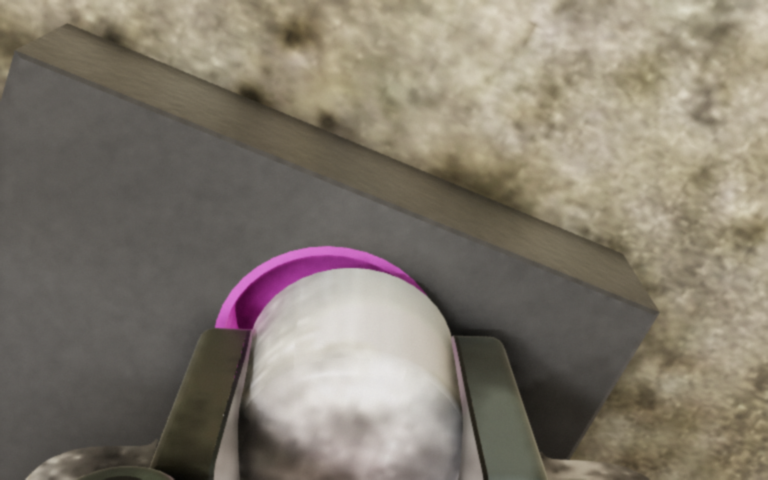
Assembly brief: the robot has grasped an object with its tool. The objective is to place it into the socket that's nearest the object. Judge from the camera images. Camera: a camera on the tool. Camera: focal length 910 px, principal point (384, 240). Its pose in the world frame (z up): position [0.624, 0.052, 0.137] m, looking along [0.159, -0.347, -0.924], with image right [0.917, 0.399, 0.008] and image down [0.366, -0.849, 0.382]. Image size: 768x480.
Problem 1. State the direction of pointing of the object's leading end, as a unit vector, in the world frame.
[-0.04, 0.05, -1.00]

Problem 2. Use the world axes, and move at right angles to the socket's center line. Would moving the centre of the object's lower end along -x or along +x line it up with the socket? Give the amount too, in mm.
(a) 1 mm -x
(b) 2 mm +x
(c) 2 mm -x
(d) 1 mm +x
c

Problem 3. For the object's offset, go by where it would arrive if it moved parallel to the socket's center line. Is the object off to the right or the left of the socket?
It's off to the right.

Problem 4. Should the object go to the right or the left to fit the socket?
It should go to the left.

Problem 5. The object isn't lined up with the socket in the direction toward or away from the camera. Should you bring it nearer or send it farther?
Farther

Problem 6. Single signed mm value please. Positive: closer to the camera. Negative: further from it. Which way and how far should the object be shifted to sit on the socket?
-2

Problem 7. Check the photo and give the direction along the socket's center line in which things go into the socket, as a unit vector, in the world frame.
[0.00, 0.00, -1.00]

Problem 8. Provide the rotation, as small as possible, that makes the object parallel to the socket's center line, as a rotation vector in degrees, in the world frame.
[-3, -3, 0]

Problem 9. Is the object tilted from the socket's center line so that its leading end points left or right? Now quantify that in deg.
2° left

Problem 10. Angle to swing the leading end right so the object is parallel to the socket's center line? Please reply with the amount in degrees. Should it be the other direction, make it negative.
2
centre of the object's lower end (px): (351, 359)
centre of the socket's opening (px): (329, 353)
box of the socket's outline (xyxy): [222, 255, 435, 442]
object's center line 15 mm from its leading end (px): (350, 426)
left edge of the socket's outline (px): (221, 345)
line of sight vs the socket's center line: 30°
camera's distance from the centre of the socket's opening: 13.2 cm
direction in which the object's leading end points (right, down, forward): [-0.03, -0.44, 0.90]

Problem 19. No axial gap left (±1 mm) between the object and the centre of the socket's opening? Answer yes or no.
no
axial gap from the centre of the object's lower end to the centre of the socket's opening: 5 mm
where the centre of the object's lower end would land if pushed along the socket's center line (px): (351, 342)
